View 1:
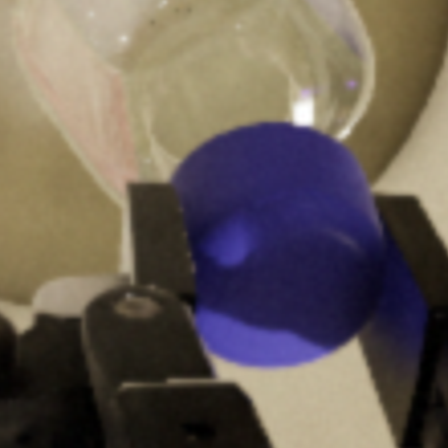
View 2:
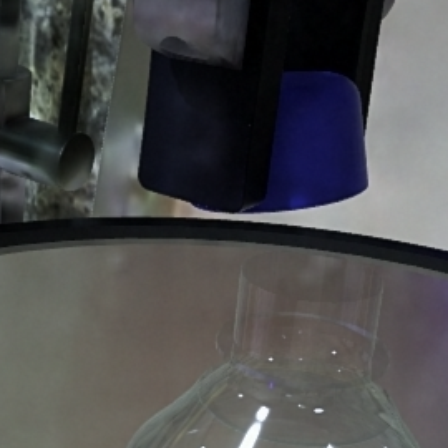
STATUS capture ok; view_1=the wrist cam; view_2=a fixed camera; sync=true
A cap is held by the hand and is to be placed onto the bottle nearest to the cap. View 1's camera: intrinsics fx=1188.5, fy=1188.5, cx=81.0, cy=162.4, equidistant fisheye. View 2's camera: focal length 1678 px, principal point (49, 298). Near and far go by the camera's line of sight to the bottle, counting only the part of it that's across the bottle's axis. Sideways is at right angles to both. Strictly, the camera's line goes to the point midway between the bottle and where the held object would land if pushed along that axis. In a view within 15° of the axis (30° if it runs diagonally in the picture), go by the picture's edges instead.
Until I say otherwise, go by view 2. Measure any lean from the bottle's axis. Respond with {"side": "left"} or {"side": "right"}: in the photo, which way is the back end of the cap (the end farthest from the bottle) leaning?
{"side": "left"}
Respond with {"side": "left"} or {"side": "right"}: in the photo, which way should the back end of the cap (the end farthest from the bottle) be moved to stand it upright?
{"side": "right"}
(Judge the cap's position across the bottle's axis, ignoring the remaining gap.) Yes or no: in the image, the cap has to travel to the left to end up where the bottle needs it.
No
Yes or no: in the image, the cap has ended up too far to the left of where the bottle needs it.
Yes
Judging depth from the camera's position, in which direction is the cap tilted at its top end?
Away from the camera's position
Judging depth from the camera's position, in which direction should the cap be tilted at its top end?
Toward the camera's position
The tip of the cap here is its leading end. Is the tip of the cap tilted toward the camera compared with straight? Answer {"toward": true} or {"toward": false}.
{"toward": true}
